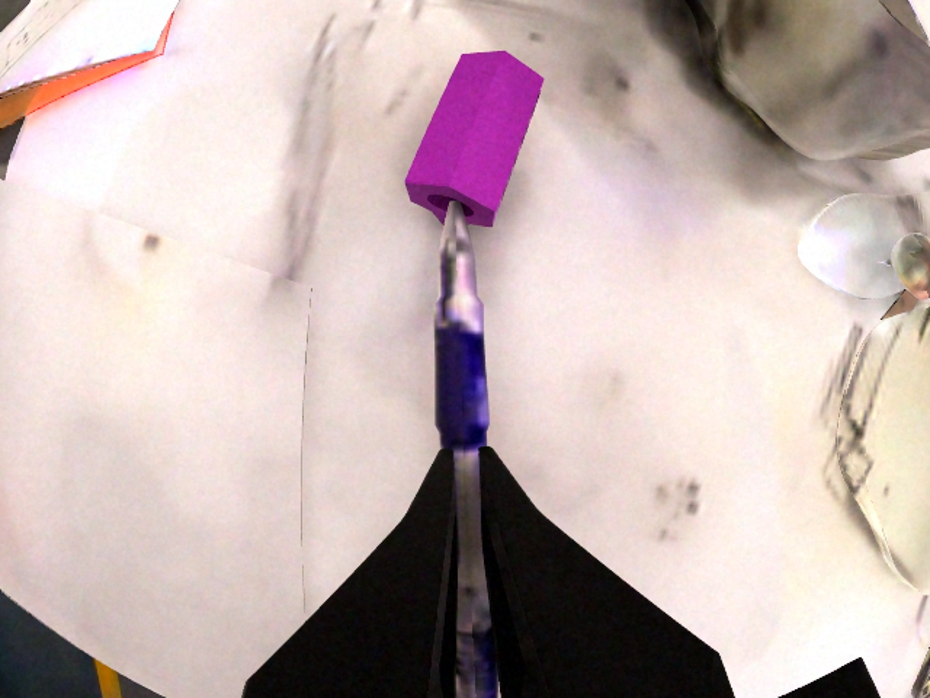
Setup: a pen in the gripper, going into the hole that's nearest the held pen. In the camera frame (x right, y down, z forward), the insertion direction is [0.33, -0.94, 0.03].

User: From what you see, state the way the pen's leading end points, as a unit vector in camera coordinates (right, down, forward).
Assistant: [-0.04, -1.00, 0.03]

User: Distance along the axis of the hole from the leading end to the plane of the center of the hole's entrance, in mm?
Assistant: 1 mm

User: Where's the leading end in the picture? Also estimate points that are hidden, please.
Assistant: (454, 202)

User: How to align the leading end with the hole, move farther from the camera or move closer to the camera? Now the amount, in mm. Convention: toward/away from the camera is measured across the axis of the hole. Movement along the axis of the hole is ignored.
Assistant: 7 mm farther

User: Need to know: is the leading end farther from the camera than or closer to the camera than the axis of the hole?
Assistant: closer

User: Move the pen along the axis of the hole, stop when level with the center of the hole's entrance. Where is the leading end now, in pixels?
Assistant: (455, 199)

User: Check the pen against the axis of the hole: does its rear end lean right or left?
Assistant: right

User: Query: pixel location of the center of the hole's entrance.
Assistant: (450, 205)

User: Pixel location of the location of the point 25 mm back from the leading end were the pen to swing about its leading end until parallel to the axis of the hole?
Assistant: (420, 294)

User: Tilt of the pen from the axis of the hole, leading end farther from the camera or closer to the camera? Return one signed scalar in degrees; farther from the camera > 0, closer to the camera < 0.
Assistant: 4

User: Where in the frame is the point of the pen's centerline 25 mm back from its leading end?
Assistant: (458, 300)

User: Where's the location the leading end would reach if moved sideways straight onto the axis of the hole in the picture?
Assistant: (449, 208)
